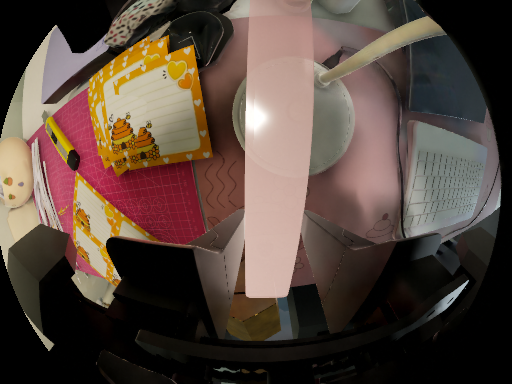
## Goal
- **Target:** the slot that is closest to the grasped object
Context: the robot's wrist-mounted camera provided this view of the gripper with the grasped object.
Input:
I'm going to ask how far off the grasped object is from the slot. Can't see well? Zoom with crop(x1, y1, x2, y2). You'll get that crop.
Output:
crop(120, 130, 360, 370)
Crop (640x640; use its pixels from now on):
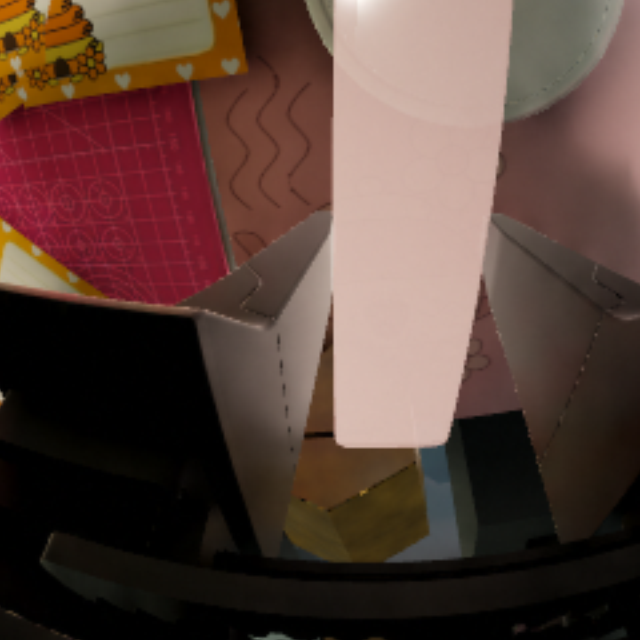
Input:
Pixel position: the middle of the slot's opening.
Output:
(332, 434)
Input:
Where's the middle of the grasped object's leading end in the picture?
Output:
(391, 445)
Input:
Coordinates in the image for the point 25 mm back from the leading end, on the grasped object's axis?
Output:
(396, 393)
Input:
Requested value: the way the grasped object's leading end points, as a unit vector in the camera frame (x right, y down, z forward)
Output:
[-0.02, 0.94, 0.35]
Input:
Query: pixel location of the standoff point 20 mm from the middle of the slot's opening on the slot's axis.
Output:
(318, 395)
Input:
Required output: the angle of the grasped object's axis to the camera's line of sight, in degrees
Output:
37°
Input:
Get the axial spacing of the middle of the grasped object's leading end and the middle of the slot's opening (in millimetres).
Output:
3 mm
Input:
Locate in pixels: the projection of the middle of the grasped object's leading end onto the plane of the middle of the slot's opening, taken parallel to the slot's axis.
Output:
(392, 450)
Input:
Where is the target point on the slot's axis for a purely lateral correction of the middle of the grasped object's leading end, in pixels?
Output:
(330, 428)
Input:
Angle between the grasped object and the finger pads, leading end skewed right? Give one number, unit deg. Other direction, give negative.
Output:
0
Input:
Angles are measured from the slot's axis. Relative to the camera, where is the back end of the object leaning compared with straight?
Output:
Toward the camera
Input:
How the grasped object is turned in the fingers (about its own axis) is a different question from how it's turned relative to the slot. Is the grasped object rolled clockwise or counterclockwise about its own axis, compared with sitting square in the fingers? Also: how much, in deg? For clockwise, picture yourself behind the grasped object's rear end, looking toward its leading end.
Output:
Counterclockwise, 1°
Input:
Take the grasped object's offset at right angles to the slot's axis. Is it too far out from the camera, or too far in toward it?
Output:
Too far in toward the camera, 14 mm.
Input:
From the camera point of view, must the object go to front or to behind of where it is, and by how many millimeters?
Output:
To behind, 14 mm
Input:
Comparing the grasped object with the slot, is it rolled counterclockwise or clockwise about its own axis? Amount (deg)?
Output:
Counterclockwise, 1°
